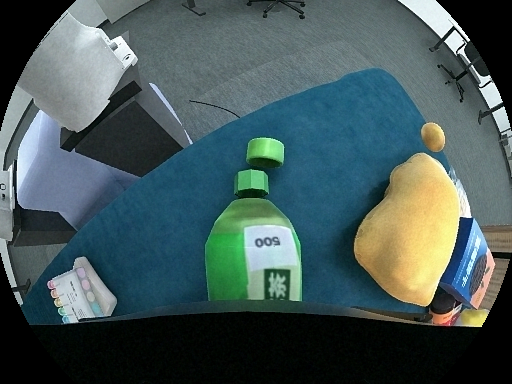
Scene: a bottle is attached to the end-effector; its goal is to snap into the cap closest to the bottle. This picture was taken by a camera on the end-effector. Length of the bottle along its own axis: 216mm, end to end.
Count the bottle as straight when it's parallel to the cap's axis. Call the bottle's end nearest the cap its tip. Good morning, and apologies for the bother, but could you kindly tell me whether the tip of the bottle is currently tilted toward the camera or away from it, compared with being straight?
Away
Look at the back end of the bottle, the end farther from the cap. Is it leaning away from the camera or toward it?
Toward it
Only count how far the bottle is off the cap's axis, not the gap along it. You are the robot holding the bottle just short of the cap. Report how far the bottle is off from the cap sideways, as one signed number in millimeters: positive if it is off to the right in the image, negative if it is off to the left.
-9 mm
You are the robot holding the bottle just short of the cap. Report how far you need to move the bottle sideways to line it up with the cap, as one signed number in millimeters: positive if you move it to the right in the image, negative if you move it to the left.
+9 mm
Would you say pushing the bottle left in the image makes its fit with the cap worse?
Yes
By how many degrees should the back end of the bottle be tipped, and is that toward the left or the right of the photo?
7°, toward the left.
